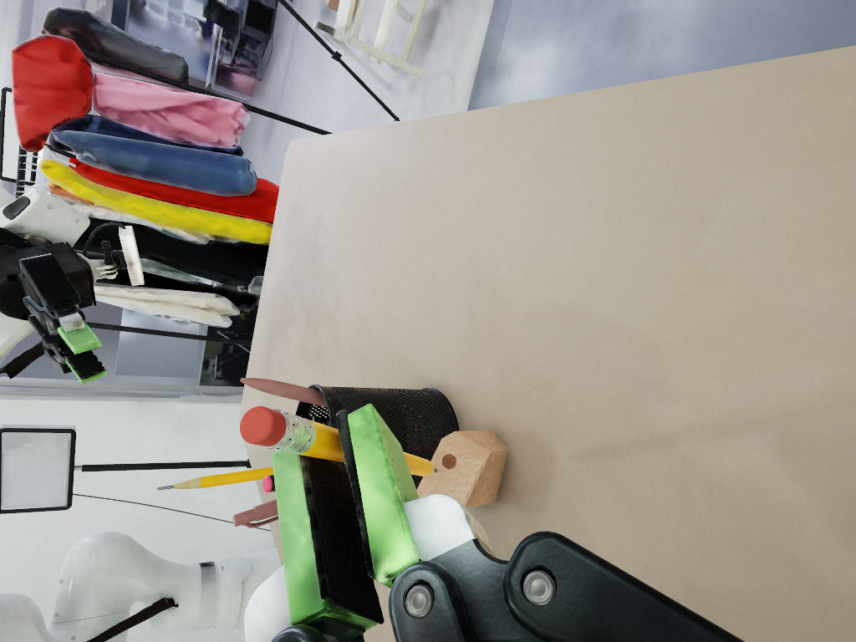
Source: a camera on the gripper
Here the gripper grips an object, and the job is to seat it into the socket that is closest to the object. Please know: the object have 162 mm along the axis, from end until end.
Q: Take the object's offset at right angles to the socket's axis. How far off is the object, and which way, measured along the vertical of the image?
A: 2 mm toward the bottom
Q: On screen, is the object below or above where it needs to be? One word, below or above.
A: below
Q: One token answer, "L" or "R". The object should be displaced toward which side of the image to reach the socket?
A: R
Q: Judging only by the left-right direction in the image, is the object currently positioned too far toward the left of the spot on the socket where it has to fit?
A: Yes
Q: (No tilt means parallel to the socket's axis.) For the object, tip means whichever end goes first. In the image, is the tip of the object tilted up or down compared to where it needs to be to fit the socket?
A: down
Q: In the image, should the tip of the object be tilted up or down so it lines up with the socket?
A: up
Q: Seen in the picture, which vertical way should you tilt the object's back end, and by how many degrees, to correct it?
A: Down, 12°
